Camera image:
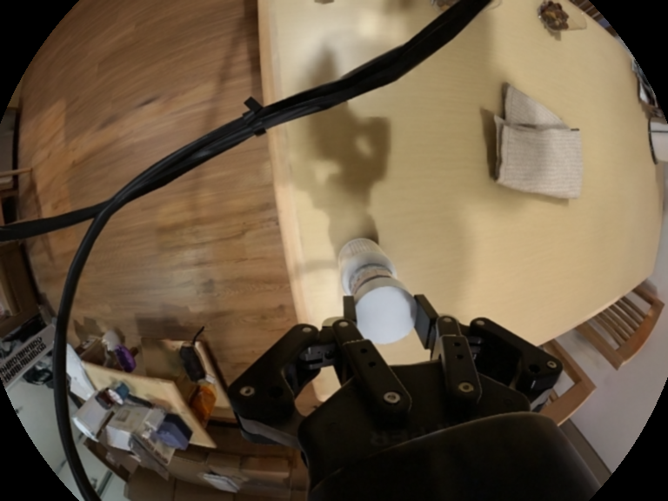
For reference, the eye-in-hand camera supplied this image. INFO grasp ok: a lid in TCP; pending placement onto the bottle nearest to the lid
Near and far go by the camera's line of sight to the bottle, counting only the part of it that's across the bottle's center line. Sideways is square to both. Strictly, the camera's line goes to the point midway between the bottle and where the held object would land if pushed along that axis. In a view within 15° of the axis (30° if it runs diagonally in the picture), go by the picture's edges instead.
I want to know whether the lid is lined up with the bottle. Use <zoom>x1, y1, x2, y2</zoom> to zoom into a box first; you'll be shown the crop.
<zoom>330, 250, 430, 350</zoom>
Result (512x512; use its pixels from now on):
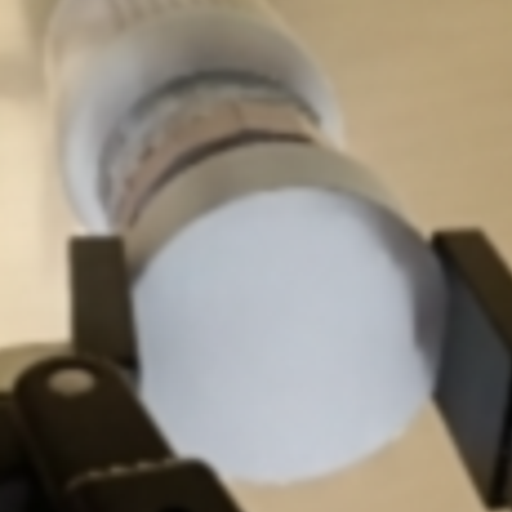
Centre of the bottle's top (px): (250, 246)
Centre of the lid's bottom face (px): (271, 289)
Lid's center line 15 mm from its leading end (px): (286, 338)
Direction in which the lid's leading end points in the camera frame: [0.05, -0.22, 0.98]
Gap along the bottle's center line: 13.8 mm
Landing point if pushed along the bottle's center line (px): (251, 245)
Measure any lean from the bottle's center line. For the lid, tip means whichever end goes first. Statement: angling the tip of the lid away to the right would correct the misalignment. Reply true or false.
false
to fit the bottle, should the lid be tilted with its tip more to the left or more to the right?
left
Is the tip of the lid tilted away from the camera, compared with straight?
Yes
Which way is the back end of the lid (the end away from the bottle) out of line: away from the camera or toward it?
Toward it
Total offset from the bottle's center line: 0.2 mm
